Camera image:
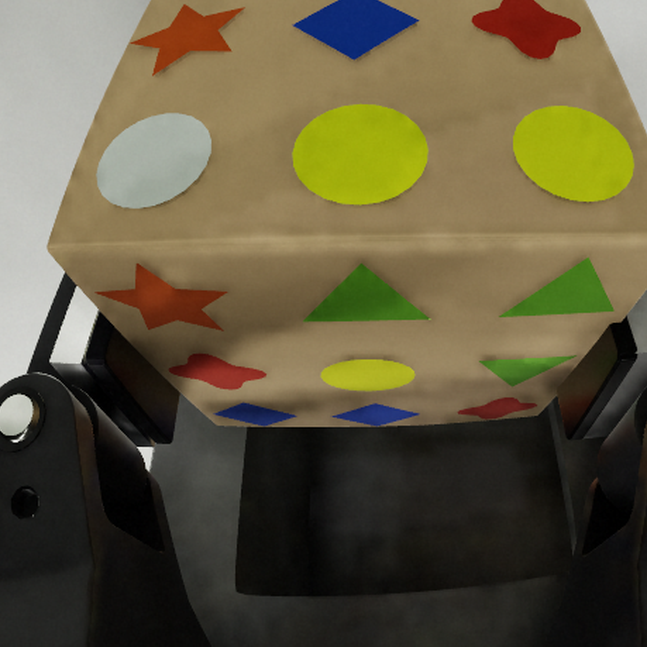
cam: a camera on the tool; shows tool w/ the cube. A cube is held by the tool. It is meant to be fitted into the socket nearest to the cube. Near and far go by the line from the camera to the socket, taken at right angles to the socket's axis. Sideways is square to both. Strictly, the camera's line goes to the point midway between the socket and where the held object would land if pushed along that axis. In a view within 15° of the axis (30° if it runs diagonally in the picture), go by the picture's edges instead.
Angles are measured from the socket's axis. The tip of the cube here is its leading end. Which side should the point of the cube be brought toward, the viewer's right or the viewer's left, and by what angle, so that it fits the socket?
The viewer's right, 8°
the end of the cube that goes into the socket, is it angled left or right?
left
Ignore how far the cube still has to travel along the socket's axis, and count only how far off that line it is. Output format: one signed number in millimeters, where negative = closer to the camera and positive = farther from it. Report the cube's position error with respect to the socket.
19.9
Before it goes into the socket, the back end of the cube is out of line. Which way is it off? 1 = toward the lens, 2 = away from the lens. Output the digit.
1
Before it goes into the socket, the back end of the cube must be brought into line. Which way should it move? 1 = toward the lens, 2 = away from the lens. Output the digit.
2
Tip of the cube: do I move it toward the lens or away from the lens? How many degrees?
Toward the lens, 16°
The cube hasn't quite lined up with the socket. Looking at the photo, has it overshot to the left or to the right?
It has overshot to the right.
